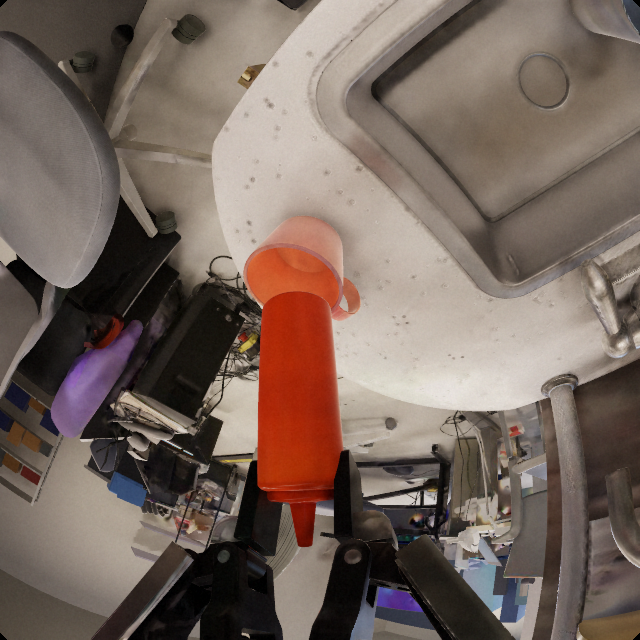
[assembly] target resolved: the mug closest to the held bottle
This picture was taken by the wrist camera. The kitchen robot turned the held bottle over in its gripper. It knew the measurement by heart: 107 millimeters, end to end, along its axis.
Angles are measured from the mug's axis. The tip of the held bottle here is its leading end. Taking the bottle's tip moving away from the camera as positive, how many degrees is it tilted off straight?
-3°

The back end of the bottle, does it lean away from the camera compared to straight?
Yes

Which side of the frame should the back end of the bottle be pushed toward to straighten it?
Left

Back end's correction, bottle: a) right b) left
b

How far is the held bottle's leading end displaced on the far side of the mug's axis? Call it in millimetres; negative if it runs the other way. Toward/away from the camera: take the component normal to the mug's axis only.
-7.2
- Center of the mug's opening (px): (291, 286)
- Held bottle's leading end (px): (296, 308)
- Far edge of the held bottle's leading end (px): (289, 324)
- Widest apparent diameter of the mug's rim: 95 px
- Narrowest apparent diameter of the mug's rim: 66 px
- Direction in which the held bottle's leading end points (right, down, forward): [-0.06, -0.84, 0.53]
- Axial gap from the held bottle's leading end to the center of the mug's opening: 19.4 mm
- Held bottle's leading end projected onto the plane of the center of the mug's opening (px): (305, 282)
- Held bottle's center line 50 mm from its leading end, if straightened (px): (266, 399)
